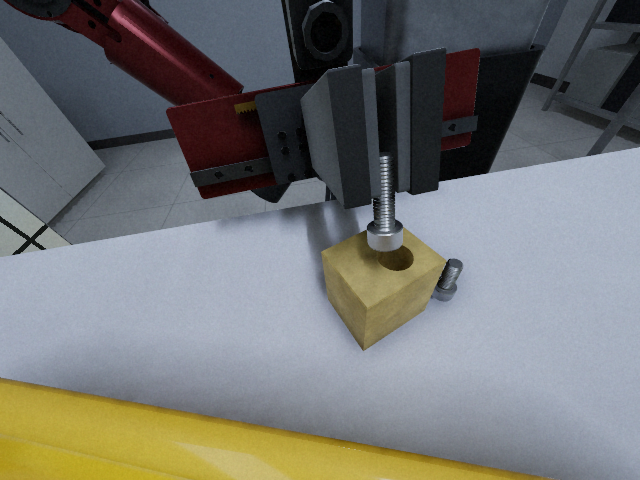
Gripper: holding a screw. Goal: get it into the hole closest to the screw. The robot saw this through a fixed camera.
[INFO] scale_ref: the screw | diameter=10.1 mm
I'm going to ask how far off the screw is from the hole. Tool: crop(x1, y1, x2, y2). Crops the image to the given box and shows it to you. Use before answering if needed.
crop(270, 110, 510, 350)
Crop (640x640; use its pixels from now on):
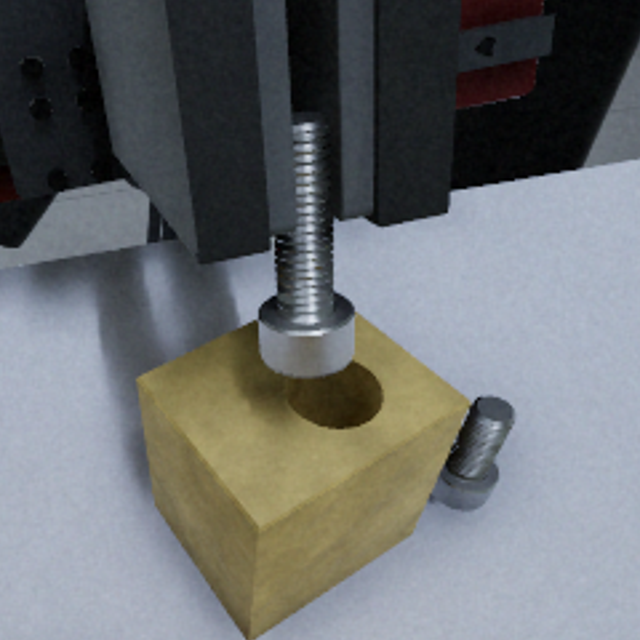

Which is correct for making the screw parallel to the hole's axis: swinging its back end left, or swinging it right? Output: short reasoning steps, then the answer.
Bottom at (306, 355)
20 mm back along its center line: (302, 181)
If it were straight, that would be at (327, 203)
The difference has a component of 31.0 px left
At about 11.09 px/mm, that's 31.0 / 11.09 = 2.8 mm
Its back end leans asin(2.8 / 20) = 8° that way, so its bottom points right
Final answer: right

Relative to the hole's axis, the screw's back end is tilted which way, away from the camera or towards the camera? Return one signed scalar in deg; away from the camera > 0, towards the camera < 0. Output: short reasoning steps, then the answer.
Bottom at (306, 355)
20 mm back along its center line: (302, 181)
If it were straight, that would be at (327, 203)
The difference has a component of 25.3 px away from the camera
At about 6.08 px/mm, that's 25.3 / 6.08 = 4.2 mm
Its back end leans asin(4.2 / 20) = 12° that way, so its bottom points towards the camera
Final answer: 12

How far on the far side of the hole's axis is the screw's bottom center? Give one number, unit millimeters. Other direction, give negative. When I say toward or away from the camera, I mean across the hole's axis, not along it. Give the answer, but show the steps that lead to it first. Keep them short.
Bottom at (306, 355), hole at (333, 390)
Gap along the axis ≈ 9.8 mm
Pushed straight in, it lands at (299, 409)
Its miss has a component of 24.2 px towards the camera
Scale that way ≈ 6.17 px/mm
Offset = 24.2 / 6.17 = 3.9 mm
Final answer: -3.9
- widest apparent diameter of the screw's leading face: 93 px
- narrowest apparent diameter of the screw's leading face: 50 px
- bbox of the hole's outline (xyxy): [284, 355, 383, 428]
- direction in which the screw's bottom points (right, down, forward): [0.16, 0.84, 0.52]
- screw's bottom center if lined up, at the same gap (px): (343, 335)
